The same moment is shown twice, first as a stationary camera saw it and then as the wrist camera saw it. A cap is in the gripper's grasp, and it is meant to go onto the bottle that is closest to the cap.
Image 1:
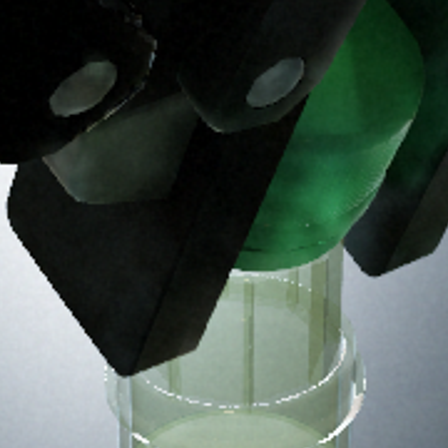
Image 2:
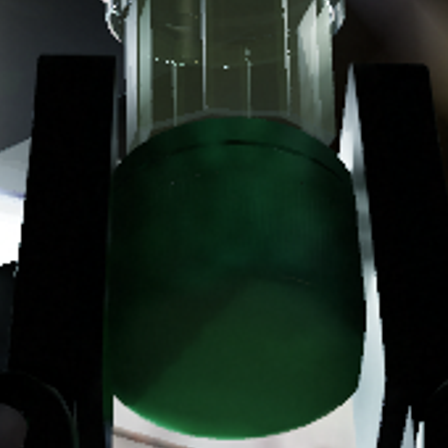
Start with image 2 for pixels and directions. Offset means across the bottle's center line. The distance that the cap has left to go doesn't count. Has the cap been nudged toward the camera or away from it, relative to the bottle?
Away from it

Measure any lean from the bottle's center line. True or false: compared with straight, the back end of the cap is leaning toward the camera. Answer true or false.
true

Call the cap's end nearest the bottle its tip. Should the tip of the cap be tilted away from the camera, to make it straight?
No

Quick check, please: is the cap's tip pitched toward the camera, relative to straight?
No
